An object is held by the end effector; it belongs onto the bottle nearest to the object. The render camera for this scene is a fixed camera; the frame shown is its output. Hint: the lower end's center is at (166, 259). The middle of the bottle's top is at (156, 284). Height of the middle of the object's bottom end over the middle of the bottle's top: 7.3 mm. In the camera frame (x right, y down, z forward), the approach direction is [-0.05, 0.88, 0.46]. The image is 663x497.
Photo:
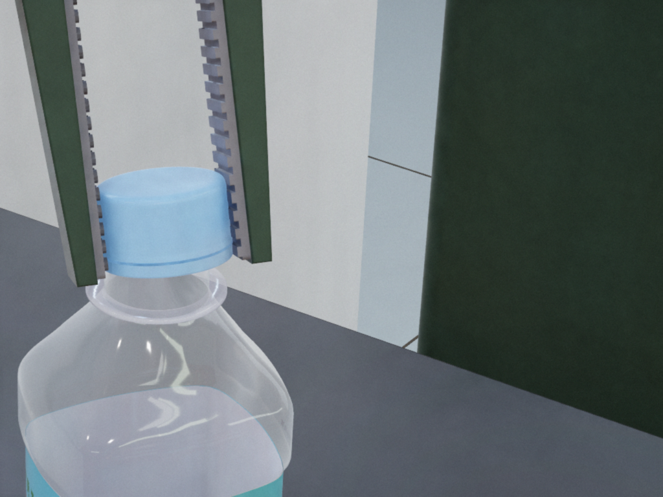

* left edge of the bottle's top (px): (84, 282)
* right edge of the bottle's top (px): (227, 285)
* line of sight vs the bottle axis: 61°
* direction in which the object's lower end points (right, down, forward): [0.07, 0.96, 0.28]
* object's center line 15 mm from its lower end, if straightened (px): (168, 202)
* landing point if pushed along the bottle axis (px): (166, 286)
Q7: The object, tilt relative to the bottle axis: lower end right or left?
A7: right
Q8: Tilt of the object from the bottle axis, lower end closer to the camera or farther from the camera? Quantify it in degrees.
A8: closer, 12°
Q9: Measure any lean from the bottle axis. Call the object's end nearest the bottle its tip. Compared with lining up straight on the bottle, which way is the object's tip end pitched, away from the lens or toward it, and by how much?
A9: Toward the lens, 12°
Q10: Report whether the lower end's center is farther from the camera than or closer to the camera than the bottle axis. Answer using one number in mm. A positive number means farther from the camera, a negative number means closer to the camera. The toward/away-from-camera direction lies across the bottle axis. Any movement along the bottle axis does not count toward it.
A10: -0.8
